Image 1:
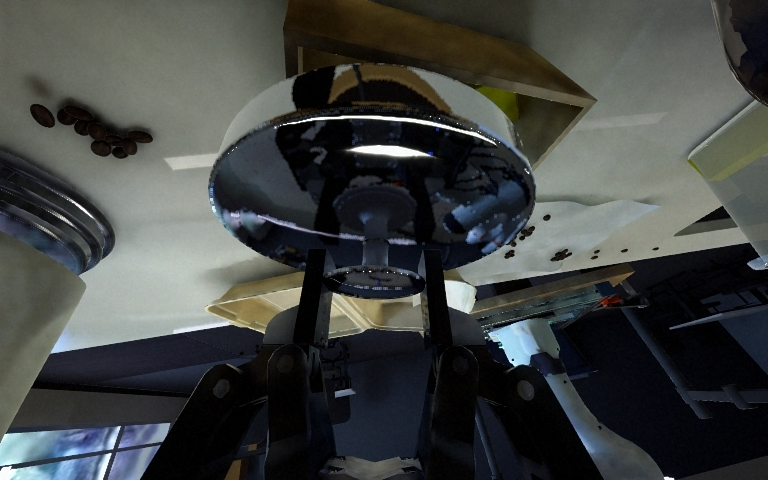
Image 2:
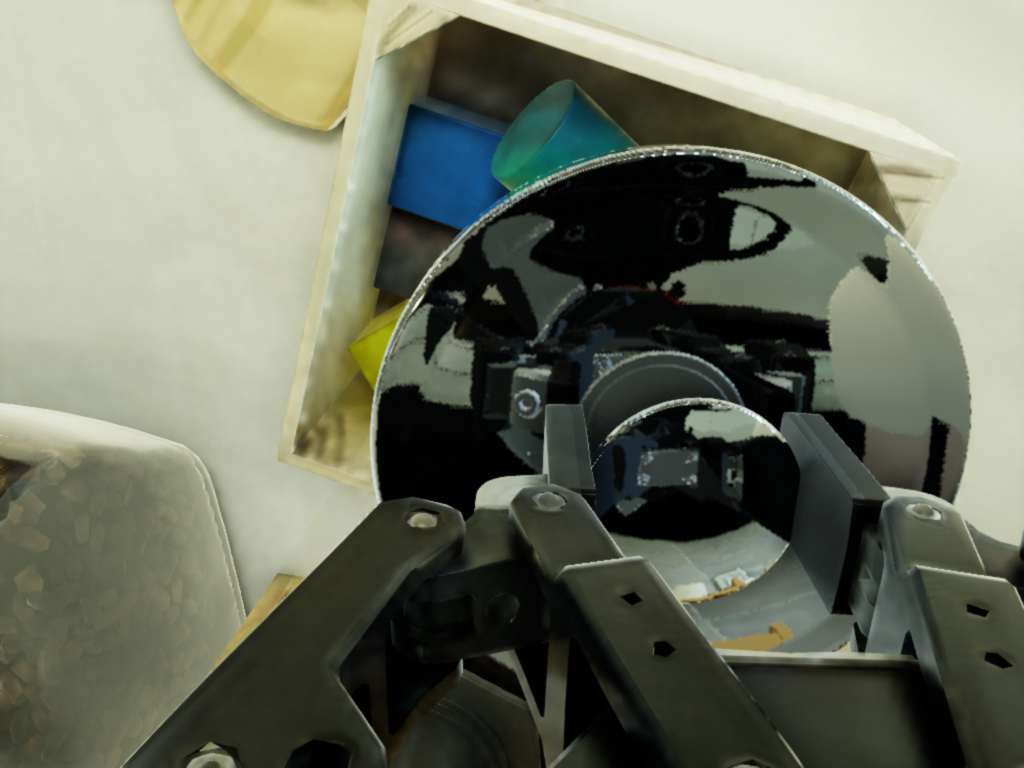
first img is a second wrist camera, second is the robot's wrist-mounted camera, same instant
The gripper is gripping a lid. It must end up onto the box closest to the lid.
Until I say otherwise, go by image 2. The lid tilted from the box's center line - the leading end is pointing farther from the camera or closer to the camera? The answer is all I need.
Farther
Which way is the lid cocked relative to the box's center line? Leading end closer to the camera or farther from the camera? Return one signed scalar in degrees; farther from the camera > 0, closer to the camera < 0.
9
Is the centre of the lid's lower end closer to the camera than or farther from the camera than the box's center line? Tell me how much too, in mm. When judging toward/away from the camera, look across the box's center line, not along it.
Farther, 13.4 mm
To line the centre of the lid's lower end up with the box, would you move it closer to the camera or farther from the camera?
Closer
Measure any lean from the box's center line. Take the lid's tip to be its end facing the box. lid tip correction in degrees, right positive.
9
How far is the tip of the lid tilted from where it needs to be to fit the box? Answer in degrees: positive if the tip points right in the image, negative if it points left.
-9°
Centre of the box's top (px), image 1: (413, 197)
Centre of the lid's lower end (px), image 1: (375, 206)
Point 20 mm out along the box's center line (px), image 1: (422, 224)
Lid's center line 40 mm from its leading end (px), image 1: (374, 289)
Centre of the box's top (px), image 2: (567, 333)
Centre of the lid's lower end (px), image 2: (656, 430)
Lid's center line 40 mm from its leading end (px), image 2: (690, 507)
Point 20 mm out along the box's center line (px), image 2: (556, 366)
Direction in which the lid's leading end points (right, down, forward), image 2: [0.01, -0.30, 0.95]
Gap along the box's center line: 16.6 mm
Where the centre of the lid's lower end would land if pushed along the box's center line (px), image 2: (658, 399)
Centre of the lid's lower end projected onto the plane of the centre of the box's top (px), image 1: (371, 182)
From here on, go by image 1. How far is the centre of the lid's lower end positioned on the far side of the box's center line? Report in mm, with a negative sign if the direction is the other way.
-19.6
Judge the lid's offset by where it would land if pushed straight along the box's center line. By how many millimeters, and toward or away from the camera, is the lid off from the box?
19.6 mm toward the camera.
